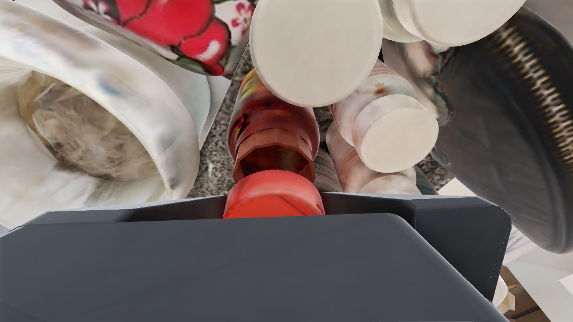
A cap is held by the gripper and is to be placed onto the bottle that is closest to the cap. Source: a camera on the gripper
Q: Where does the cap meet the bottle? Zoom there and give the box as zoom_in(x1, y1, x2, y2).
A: zoom_in(170, 110, 330, 270)
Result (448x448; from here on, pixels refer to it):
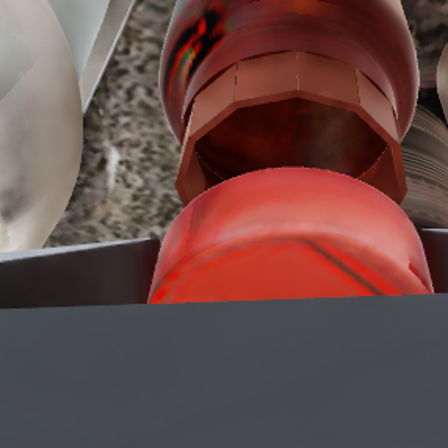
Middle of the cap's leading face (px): [292, 271]
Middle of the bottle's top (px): [292, 188]
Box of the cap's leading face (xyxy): [158, 163, 423, 360]
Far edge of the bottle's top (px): [293, 267]
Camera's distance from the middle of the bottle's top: 12.4 cm
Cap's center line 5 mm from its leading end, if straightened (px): [292, 293]
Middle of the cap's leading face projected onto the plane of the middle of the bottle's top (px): [292, 234]
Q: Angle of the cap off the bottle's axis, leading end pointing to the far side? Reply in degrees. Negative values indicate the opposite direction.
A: 3
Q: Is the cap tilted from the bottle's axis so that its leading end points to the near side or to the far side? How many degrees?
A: 3° to the far side
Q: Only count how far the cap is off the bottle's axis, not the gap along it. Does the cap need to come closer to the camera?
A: Yes.
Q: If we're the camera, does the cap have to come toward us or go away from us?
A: toward us
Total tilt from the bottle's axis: 3°
